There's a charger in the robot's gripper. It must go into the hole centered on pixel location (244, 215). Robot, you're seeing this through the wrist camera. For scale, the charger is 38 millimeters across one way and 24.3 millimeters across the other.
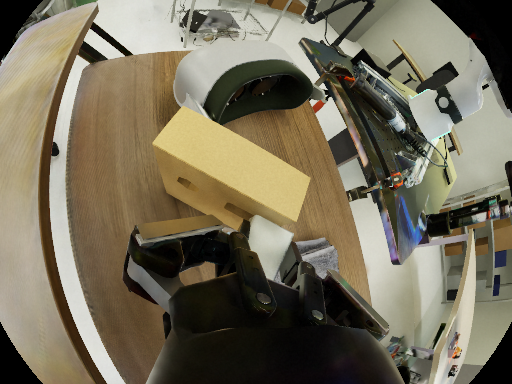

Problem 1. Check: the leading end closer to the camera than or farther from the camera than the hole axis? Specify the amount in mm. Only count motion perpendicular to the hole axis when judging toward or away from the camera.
Can't tell exactly from this view: somewhere between 13.0 mm closer and 2.0 mm farther. A closer look or another angle would help.
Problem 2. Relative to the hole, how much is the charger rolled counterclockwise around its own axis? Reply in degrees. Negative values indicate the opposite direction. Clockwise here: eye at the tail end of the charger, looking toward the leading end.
0
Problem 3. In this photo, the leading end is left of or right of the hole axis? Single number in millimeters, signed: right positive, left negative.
25.1
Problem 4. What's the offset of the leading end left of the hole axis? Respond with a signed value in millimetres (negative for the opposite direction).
-25.1
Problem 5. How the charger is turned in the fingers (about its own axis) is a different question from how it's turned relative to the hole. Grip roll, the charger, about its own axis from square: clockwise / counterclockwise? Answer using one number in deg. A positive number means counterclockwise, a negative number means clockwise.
-7
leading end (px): [271, 224]
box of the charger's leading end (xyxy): [250, 213, 294, 234]
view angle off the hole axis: 75 degrees
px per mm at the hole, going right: 1.1
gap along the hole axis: 0.2 mm
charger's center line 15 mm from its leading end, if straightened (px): [265, 240]
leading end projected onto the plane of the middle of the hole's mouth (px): [271, 224]
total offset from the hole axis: 25.7 mm
